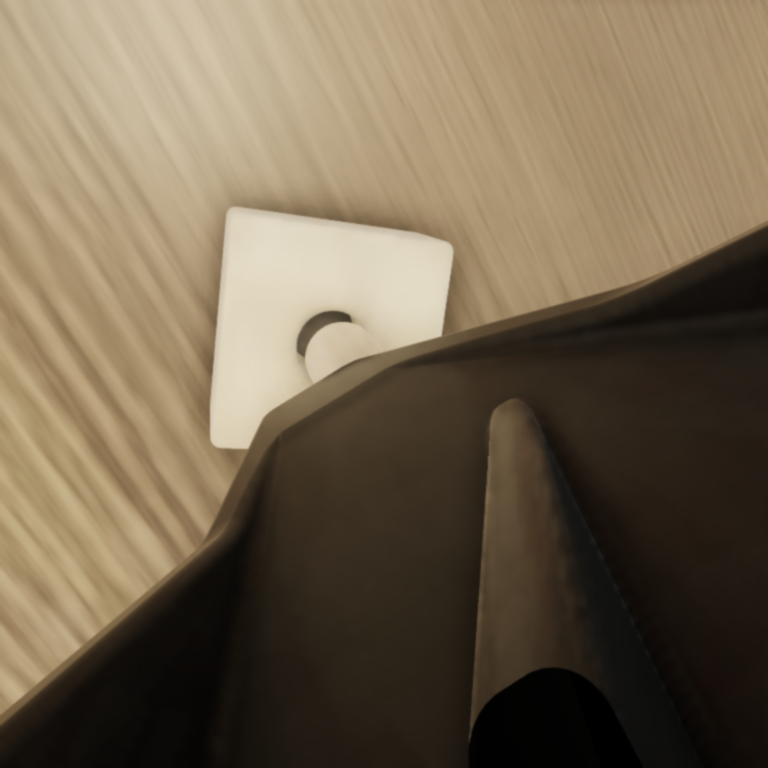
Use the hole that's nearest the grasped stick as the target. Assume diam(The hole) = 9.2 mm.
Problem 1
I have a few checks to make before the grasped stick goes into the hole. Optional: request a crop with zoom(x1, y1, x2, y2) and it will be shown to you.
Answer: zoom(250, 280, 410, 440)
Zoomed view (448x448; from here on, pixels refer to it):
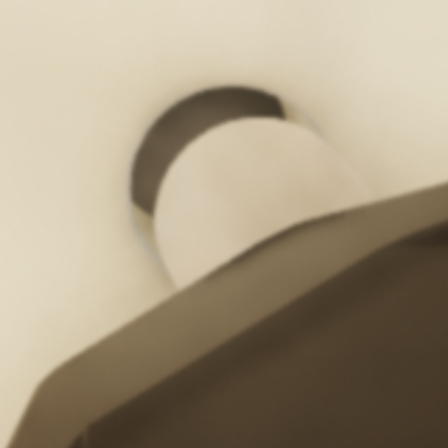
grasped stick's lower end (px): (253, 213)
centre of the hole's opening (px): (233, 190)
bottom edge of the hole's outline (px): (235, 290)
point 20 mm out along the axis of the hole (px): (308, 296)
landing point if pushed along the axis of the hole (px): (239, 192)

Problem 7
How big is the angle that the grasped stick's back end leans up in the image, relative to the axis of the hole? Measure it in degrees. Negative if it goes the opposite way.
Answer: -5

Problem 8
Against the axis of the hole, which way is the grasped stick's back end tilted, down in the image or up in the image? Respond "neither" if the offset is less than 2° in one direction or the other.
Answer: down
